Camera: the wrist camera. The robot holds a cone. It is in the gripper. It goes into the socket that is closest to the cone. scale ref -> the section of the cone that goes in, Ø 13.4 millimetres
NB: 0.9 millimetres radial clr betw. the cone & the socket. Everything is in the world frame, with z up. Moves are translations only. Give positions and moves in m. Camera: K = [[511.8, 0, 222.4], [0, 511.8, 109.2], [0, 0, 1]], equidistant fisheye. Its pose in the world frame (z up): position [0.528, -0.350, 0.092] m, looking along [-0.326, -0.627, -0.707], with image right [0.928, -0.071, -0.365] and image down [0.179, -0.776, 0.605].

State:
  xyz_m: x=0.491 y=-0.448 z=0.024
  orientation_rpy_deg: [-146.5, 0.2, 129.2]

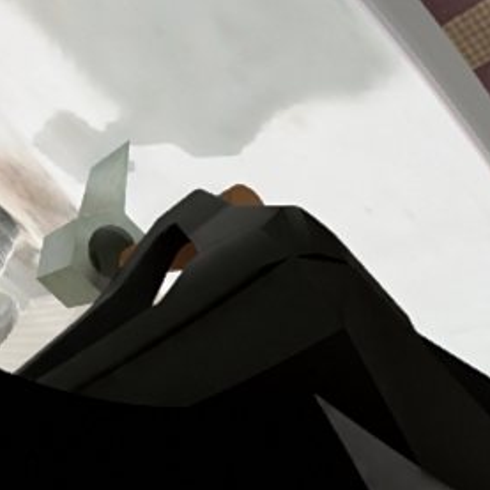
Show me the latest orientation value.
[-146.5, 0.2, 129.2]
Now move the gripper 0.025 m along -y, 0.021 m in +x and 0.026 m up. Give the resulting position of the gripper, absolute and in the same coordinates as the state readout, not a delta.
x=0.512 y=-0.473 z=0.050
